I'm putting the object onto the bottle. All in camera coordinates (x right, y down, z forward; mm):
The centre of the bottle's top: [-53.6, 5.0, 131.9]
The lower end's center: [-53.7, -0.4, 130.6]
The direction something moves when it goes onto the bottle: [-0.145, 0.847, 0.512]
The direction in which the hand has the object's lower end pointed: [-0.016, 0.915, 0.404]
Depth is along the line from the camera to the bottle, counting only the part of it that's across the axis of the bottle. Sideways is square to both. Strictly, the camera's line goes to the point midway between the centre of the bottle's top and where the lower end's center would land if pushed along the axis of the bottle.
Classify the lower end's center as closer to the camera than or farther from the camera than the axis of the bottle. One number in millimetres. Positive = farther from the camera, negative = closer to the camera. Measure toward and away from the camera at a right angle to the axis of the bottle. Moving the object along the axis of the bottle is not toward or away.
1.9

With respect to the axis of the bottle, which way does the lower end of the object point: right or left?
Right

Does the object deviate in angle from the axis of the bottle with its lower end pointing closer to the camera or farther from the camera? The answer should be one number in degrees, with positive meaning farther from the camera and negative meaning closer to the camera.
-9
